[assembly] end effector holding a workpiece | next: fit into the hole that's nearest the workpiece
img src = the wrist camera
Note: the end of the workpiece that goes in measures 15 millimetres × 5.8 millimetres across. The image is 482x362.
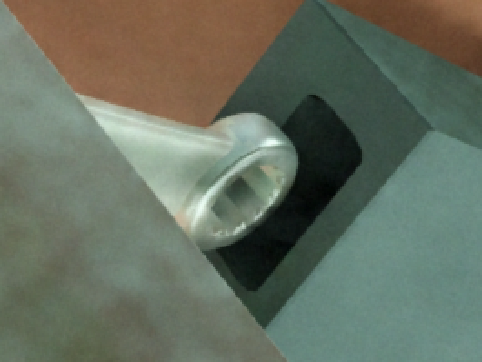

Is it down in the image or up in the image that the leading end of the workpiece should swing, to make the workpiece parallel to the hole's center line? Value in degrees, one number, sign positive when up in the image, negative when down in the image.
-2
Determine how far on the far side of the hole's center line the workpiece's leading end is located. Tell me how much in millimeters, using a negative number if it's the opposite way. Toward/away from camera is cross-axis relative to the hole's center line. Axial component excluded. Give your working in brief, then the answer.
Leading end at (264, 191), hole at (281, 192)
Gap along the axis ≈ 1.6 mm
Pushed straight in, it lands at (274, 194)
Its miss has a component of 6.5 px away from the camera
Scale that way ≈ 6.82 px/mm
Offset = 6.5 / 6.82 = 1.0 mm
Answer: +1.0
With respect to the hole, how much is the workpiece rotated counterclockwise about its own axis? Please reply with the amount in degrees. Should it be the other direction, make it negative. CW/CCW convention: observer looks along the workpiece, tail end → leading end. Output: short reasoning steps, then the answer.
Across its leading end, its midline runs from (238, 222) to (291, 159)
Matched to the hole, that would run from (237, 221) to (291, 160)
So it's rolled about 1° counterclockwise
Answer: +1
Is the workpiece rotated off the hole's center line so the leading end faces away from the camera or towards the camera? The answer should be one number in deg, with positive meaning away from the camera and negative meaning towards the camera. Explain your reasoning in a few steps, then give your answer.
If it were straight, the workpiece would be seen about 44° from end-on
It's seen about 30° from end-on
Its tail end leans 44 - 30 = 14° towards the camera, so its leading end points away from the camera
Answer: +14
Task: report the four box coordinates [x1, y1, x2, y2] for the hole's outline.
[201, 86, 369, 300]
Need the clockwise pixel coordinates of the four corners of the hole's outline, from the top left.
(313, 86), (369, 153), (249, 300), (201, 228)
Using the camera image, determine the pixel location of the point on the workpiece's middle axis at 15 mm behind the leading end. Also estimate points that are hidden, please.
(188, 172)
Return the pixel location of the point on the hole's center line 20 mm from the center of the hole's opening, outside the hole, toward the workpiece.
(147, 149)
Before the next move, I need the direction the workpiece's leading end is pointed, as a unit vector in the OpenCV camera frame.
[0.49, 0.17, 0.86]
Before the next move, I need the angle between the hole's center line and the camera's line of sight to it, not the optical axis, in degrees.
43
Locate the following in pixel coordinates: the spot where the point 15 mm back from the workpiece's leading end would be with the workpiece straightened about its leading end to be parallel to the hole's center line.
(164, 159)
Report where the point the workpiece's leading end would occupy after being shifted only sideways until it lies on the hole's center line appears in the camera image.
(271, 189)
